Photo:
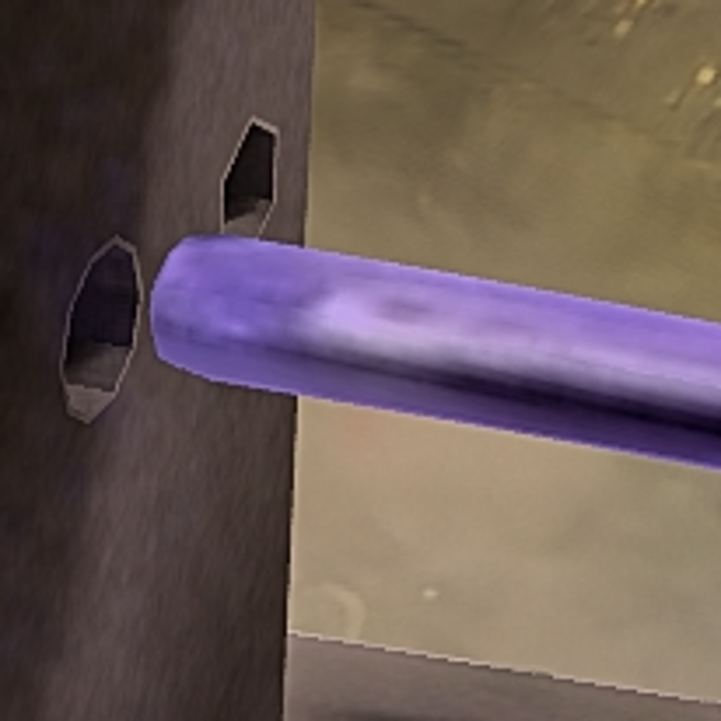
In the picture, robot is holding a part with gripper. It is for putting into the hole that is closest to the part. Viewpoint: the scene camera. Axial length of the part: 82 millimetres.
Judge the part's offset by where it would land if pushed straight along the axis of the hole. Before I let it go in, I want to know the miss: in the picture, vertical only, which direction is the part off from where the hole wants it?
Up
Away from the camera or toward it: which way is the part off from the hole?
toward
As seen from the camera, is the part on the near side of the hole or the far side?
near
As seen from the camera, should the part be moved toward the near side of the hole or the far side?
far
